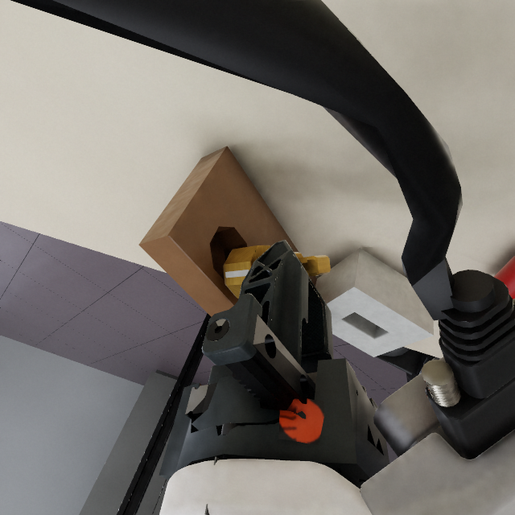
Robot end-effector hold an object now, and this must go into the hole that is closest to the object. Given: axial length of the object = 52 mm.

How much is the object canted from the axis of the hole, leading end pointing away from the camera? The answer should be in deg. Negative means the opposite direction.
1
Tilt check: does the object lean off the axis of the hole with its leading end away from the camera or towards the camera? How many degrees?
1° away
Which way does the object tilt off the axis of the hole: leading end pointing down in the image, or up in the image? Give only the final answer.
up
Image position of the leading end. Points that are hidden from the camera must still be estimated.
[237, 273]
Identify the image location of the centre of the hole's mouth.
[231, 255]
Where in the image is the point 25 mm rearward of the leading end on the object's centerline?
[275, 269]
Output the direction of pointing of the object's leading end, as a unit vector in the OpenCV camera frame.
[-0.81, 0.10, 0.58]
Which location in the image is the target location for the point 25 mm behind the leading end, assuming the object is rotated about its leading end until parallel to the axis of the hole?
[275, 266]
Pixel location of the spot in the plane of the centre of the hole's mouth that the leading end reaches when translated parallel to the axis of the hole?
[234, 274]
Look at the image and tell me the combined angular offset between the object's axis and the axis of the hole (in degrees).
4
